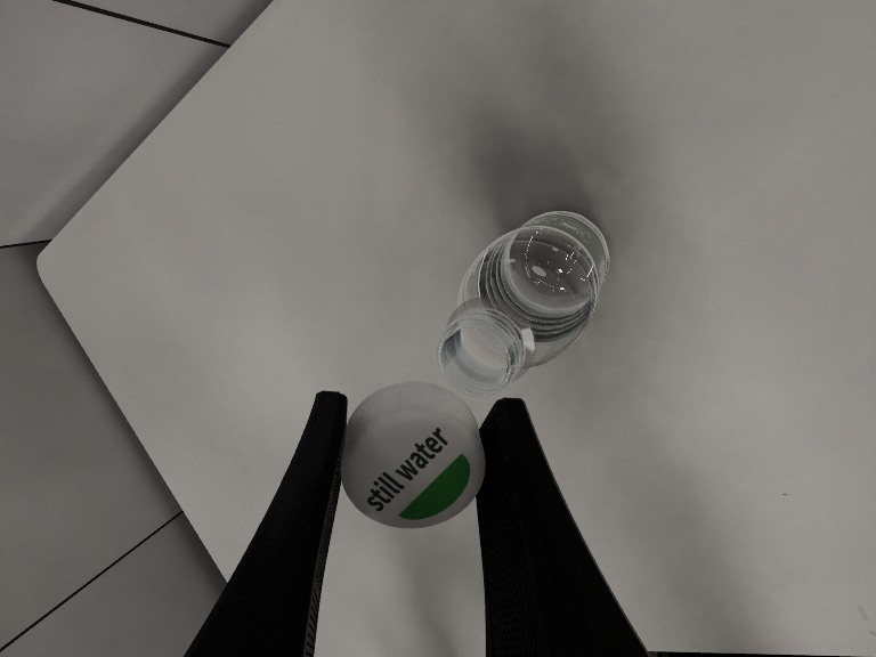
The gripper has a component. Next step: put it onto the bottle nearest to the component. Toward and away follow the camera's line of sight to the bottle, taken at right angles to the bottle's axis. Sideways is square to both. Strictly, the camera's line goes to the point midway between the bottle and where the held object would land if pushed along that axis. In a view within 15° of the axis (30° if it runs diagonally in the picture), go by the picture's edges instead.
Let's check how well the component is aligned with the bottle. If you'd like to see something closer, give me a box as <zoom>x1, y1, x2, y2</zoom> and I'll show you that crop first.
<zoom>270, 230, 550, 510</zoom>
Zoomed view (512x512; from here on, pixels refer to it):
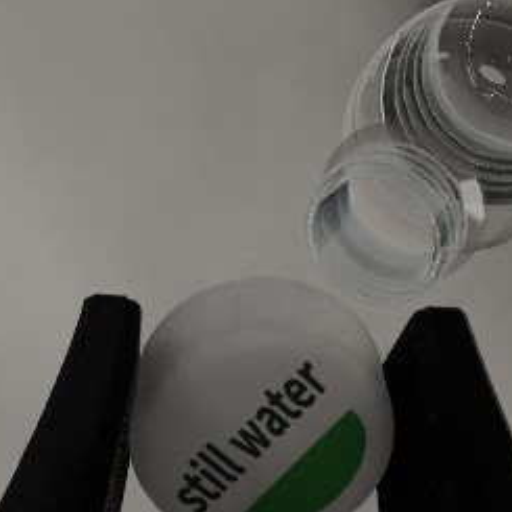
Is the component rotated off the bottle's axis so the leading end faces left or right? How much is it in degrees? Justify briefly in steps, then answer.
Leading end at [260, 385]
10 mm back along its center line: [262, 435]
If it were straight, that would be at [223, 430]
The difference has a component of 33.2 px right
At about 8.61 px/mm, that's 33.2 / 8.61 = 3.9 mm
Its rear end leans asin(3.9 / 10) = 23° that way, so its leading end points left
Final answer: Left, 23 degrees
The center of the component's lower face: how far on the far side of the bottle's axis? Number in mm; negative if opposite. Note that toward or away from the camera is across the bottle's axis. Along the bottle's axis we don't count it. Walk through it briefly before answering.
Leading end at [260, 385], bottle at [370, 240]
Gap along the axis ≈ 42.0 mm
Pushed straight on, it lands at [367, 254]
Its miss has a component of 11.9 px to the far side
Scale that way ≈ 5.01 px/mm
Offset = 11.9 / 5.01 = 2.4 mm
Final answer: 2.4
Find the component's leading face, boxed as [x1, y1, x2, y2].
[136, 276, 381, 483]
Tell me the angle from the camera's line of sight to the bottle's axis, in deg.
30 degrees
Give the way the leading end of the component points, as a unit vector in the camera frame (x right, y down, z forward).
[-0.08, -0.35, 0.93]
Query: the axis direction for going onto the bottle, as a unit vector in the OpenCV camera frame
[0.39, -0.32, 0.86]
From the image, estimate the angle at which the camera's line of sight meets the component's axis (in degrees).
35 degrees
